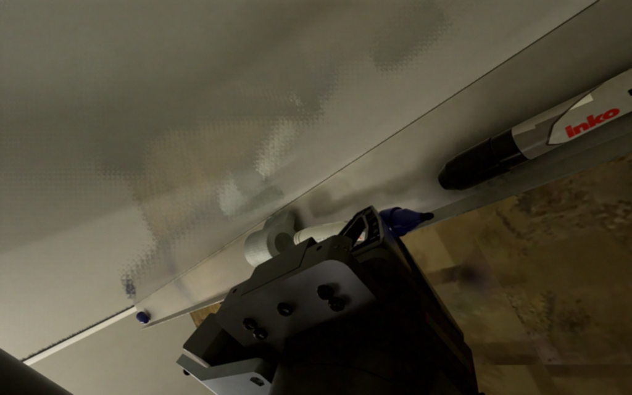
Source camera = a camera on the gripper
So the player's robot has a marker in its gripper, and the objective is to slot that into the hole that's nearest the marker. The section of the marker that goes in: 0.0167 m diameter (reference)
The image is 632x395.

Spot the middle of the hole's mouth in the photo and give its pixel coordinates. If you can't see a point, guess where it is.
(284, 243)
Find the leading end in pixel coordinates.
(300, 239)
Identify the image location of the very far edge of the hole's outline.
(292, 241)
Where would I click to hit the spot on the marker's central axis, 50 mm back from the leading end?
(339, 232)
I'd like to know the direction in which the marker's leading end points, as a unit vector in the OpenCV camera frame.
[-0.59, 0.20, 0.78]
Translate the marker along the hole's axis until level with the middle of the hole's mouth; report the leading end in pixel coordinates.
(288, 242)
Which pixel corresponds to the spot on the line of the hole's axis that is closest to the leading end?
(295, 240)
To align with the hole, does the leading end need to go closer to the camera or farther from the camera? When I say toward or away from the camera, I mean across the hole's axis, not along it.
closer
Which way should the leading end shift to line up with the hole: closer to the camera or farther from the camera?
closer
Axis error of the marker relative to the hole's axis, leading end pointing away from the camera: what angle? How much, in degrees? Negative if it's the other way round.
4
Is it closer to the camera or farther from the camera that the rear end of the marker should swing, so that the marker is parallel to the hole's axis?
farther
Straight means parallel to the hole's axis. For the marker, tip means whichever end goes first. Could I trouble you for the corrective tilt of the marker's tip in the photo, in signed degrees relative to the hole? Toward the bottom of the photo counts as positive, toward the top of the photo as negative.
+2°
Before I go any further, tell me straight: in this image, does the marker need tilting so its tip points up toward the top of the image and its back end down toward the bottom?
No
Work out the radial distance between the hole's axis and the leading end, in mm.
5 mm
